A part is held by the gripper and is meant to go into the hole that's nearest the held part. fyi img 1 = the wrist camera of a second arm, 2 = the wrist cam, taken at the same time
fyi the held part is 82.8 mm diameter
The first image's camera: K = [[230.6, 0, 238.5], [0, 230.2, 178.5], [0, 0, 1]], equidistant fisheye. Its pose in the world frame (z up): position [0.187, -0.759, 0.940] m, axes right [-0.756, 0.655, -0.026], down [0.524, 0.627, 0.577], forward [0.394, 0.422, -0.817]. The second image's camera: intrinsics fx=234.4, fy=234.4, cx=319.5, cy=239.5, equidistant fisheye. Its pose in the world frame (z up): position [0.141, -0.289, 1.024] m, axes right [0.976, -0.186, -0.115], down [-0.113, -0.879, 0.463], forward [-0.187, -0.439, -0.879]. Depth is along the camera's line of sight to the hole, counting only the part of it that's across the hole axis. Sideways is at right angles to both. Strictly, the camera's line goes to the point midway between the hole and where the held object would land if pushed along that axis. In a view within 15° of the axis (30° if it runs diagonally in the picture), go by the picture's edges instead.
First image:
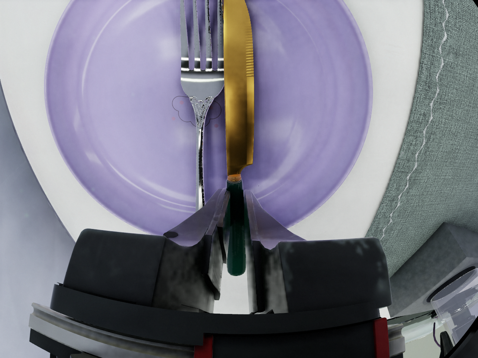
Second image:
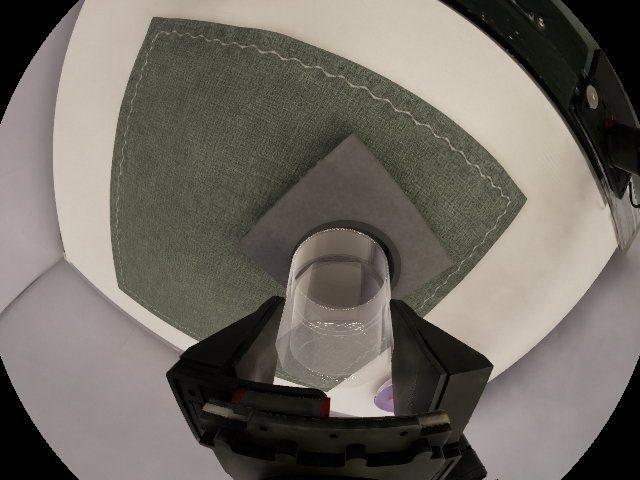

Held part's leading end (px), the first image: [455, 285]
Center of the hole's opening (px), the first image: [451, 285]
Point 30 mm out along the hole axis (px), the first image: [459, 303]
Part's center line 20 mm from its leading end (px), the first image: [460, 298]
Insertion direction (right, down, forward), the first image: [0.03, -0.58, 0.82]
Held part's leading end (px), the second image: [339, 273]
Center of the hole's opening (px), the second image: [345, 271]
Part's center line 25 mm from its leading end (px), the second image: [338, 291]
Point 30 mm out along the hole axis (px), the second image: [344, 294]
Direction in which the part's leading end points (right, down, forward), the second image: [0.10, -0.41, 0.91]
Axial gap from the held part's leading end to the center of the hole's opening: 3.4 mm
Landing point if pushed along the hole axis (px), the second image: [339, 271]
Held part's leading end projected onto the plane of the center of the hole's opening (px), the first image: [454, 284]
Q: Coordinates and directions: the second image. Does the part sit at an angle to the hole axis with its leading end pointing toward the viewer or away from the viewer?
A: Away
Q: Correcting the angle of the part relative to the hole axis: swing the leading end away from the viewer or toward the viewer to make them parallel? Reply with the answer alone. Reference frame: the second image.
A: Toward
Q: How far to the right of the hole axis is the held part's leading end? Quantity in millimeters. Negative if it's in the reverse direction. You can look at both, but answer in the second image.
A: -4.9
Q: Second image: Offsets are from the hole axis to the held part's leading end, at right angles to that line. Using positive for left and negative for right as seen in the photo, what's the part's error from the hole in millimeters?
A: +4.9 mm
